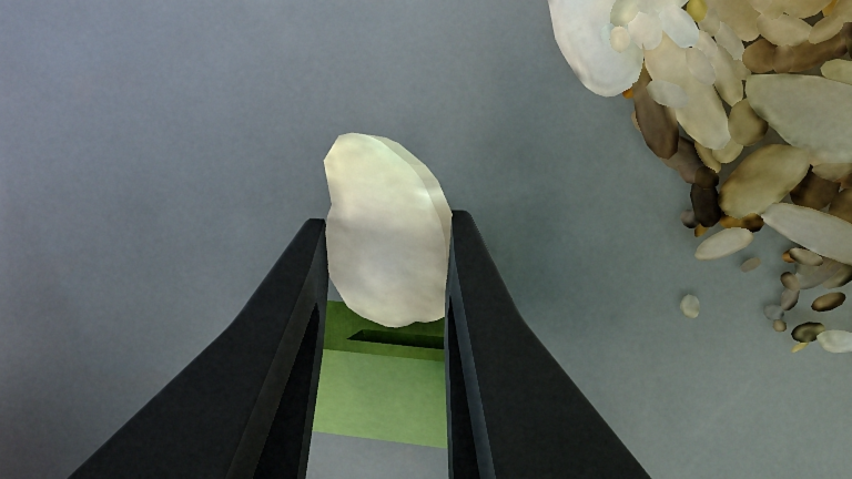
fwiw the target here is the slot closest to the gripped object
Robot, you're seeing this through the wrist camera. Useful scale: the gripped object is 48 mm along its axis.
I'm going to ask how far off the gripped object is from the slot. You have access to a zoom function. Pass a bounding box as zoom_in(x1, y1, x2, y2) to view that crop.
zoom_in(230, 80, 550, 400)
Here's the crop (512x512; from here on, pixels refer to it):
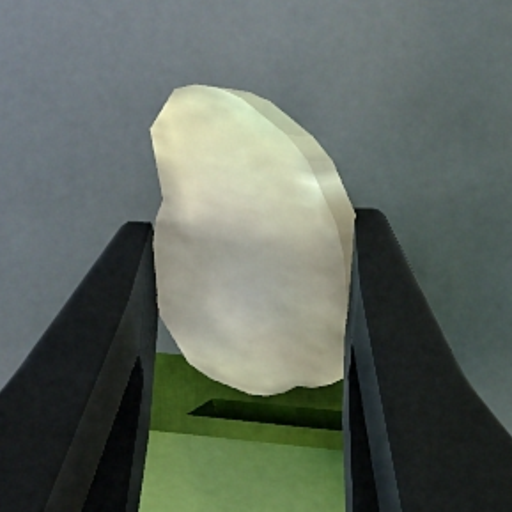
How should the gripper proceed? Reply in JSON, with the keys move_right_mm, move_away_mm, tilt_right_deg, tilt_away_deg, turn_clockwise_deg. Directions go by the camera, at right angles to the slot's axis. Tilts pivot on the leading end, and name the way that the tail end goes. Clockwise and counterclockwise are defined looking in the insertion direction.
{"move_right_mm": 1.6, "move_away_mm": -2.9, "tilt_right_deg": 0, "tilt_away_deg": 1, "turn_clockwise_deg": 0}
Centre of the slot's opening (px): (288, 415)
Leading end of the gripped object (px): (272, 391)
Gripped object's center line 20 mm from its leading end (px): (255, 283)
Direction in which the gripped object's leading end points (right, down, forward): [0.07, 0.72, 0.69]
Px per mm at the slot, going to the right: 7.8
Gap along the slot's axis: 0.0017 m
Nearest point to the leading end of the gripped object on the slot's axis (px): (287, 407)
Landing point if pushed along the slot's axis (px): (273, 400)
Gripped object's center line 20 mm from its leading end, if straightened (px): (254, 281)
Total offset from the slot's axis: 0.0033 m
